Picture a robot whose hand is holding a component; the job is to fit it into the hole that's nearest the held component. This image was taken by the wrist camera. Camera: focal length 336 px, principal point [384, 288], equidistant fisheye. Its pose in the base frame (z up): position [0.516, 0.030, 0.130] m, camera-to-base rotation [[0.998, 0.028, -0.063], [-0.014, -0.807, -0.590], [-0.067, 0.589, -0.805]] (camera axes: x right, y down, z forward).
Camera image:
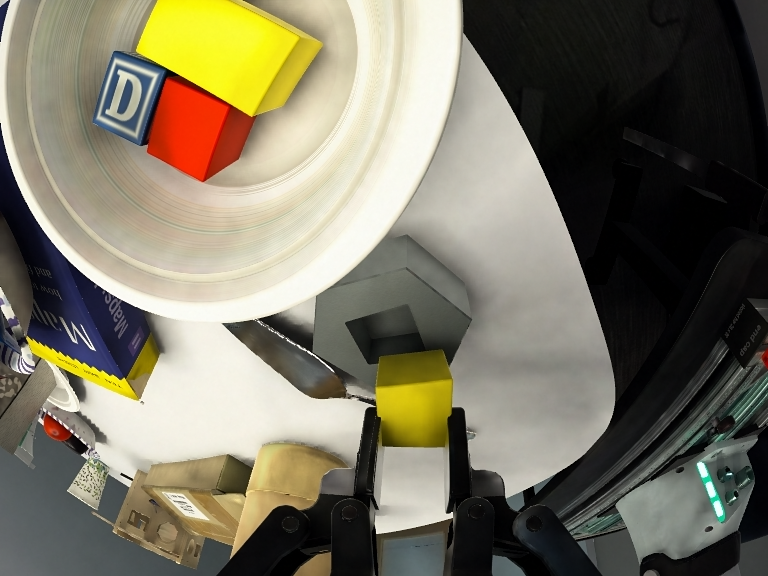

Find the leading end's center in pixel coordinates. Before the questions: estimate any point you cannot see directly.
[411, 382]
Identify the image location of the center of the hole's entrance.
[387, 338]
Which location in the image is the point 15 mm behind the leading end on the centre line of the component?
[413, 399]
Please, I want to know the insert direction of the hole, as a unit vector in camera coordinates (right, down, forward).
[0.07, -0.59, 0.81]
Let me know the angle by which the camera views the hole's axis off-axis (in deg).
45
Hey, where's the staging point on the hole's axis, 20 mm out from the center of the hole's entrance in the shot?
[384, 374]
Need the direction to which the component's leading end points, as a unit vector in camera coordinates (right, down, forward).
[0.04, -0.20, 0.98]
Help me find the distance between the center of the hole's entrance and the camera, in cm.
14.6 cm
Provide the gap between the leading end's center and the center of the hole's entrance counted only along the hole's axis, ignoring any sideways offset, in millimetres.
10.5
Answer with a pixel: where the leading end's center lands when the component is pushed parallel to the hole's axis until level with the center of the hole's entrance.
[412, 364]
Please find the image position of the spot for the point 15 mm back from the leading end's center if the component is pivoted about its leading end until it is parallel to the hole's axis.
[411, 410]
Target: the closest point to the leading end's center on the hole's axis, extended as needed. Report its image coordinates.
[385, 356]
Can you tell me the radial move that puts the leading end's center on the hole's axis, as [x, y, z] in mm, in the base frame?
[-11.5, 16.6, 0.0]
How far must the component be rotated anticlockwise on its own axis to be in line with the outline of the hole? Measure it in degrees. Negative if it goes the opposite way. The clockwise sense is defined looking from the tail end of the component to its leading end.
16
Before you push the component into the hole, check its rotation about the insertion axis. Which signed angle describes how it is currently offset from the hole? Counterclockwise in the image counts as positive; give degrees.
-16°
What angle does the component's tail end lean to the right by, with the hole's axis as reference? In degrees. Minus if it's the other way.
1
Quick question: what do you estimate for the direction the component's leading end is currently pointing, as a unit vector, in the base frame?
[-0.03, -0.41, -0.91]
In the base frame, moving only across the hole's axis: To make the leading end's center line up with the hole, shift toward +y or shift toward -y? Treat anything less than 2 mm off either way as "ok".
+y
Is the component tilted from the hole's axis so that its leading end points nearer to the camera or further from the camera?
Further
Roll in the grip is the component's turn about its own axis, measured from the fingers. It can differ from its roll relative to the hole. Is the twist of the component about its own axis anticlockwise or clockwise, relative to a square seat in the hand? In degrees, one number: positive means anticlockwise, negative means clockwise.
1
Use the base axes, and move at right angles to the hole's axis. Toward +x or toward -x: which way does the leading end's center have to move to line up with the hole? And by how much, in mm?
11.5 mm -x
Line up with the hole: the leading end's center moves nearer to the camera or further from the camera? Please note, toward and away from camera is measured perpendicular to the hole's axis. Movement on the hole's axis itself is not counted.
Nearer
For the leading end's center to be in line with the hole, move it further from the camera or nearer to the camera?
Nearer
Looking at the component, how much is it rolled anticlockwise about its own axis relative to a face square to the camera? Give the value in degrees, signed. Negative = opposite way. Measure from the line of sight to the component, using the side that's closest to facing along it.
-3
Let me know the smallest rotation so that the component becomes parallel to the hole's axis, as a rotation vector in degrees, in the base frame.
[25, -2, 0]
